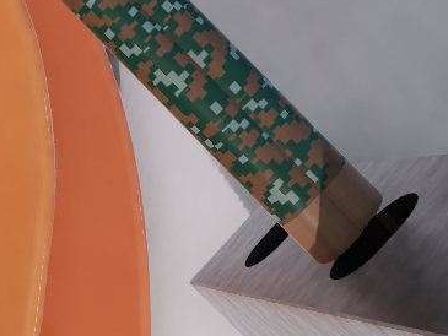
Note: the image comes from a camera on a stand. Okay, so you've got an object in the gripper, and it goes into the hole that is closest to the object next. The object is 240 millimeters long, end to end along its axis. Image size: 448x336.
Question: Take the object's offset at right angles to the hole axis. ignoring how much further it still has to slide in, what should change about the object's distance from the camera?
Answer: make it closer
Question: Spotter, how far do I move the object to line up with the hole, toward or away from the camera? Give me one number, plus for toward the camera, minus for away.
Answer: +3.6 mm
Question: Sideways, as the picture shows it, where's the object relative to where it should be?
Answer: Too far left
